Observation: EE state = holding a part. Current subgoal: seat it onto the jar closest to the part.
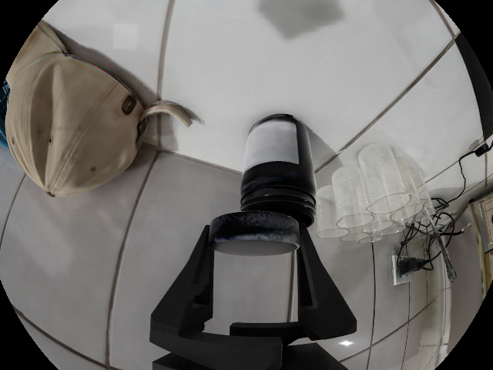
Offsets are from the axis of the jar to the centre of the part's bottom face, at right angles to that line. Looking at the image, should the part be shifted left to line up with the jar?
No

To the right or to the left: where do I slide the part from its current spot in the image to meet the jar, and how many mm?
To the right, 17 mm

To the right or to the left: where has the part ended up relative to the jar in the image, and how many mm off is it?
To the left, 17 mm

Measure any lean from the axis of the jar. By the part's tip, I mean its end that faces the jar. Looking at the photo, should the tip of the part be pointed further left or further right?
It should be pointed further right.

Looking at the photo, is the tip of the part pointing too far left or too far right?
It's pointing too far left.

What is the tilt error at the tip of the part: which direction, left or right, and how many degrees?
Left, 4.2°
